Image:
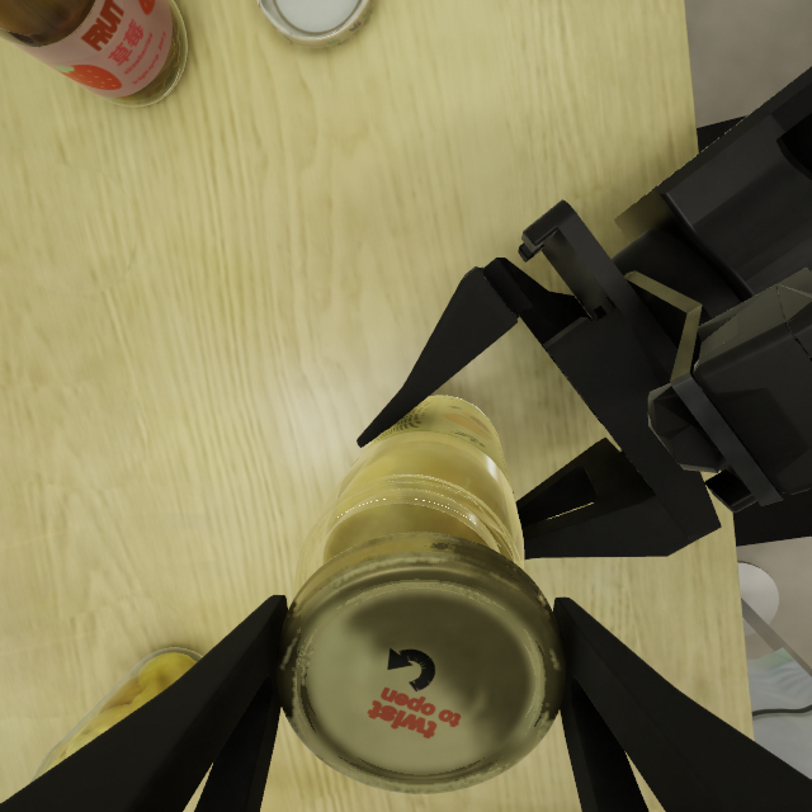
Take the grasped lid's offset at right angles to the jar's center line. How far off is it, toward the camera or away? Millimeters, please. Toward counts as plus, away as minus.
-5.6 mm

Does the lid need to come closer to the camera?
Yes.

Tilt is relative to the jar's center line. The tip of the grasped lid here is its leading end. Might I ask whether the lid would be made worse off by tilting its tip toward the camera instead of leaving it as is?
Yes

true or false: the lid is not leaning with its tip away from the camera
true

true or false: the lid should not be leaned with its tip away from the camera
false

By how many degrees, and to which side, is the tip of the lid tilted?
7.4° to the left

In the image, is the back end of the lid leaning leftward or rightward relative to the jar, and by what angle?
Rightward, 7.4°

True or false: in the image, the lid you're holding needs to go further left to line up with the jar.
True

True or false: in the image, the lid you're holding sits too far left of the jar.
False
